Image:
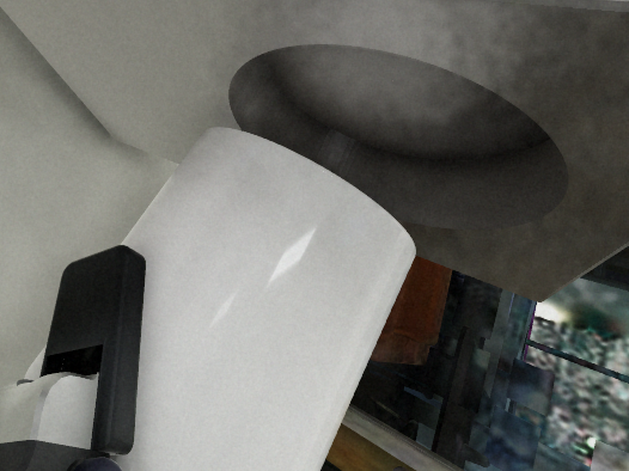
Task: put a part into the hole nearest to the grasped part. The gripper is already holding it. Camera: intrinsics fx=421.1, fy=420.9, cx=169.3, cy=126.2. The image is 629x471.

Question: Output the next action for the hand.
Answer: Tilt the part's back end 5.8° right and 6.3° towards the camera, pivoting on its leading end. Move the part 10.7 mm right and 25.6 mm towards the camera. Then push it straight in.
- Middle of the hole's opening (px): [364, 150]
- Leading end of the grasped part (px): [297, 191]
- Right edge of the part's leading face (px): [413, 256]
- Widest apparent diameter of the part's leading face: 244 px
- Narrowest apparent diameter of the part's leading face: 57 px
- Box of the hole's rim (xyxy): [228, 44, 568, 229]
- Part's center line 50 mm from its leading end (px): [205, 347]
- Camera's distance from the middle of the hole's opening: 10.9 cm
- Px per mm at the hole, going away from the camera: 2.0
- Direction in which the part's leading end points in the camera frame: [0.56, -0.80, 0.20]
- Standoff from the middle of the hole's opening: 6.6 mm
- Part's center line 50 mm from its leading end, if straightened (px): [220, 360]
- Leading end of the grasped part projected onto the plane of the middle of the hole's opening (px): [306, 172]
